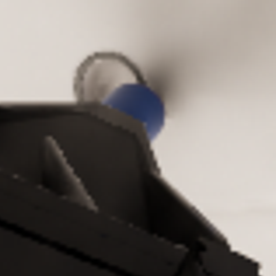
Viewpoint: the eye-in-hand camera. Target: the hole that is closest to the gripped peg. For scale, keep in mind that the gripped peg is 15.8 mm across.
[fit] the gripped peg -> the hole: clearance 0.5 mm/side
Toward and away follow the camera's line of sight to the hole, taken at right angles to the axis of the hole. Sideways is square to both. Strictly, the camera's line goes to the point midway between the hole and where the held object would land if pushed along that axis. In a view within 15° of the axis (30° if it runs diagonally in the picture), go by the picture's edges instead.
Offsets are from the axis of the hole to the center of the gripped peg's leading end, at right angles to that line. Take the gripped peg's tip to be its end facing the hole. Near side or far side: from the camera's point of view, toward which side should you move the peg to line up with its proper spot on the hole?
Far side
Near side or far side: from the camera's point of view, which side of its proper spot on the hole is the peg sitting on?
Near side
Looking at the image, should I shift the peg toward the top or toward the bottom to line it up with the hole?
Shift it toward the top of the image.
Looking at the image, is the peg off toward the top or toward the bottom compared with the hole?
It's off toward the bottom of the image.
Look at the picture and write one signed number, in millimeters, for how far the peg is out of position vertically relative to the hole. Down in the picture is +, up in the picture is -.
+7.9 mm
